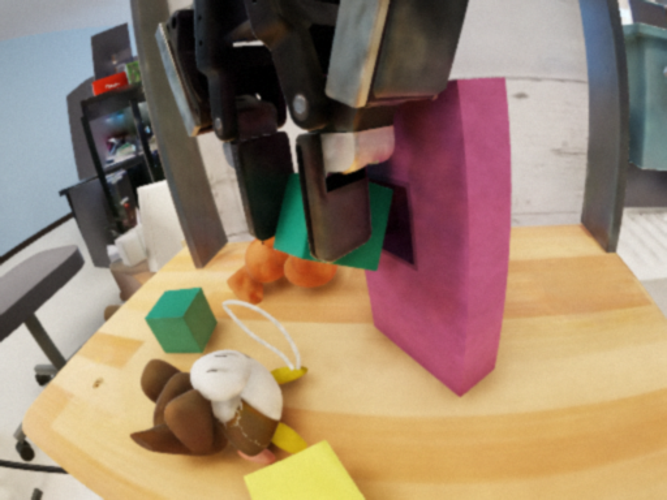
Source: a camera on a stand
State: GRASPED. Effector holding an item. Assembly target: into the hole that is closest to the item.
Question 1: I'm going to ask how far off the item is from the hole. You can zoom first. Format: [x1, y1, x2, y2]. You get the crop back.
[250, 130, 460, 340]
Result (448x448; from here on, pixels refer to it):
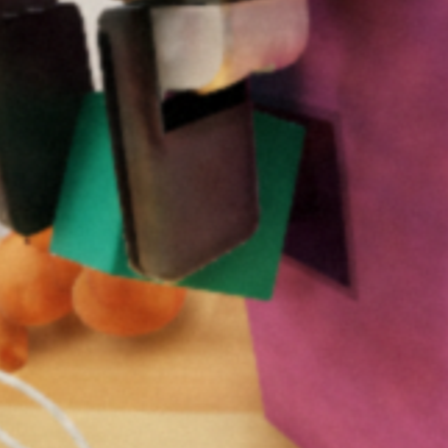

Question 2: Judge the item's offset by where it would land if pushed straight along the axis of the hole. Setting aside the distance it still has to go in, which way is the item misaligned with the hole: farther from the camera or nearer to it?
Farther

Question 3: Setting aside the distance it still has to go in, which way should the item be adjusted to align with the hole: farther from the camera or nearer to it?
Nearer

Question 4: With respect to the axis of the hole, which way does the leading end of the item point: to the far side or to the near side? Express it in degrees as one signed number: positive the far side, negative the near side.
12

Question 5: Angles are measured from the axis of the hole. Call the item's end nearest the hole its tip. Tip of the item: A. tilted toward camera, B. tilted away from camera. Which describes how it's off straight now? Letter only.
B

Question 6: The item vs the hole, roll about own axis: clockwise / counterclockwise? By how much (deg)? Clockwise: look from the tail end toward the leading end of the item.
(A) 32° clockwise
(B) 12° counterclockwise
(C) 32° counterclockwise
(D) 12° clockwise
B

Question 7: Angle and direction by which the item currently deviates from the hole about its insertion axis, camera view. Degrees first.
12° counterclockwise

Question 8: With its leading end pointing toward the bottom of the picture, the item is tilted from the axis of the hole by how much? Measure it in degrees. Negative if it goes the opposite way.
30

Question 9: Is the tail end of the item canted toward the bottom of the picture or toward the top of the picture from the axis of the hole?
Up

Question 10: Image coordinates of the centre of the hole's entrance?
(288, 188)

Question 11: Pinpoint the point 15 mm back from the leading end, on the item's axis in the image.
(169, 191)

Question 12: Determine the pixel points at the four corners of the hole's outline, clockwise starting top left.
(229, 96), (333, 122), (350, 289), (253, 238)

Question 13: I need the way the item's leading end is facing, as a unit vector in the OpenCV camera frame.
[0.86, 0.16, 0.48]

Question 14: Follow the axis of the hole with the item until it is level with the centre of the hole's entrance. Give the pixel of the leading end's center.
(281, 192)
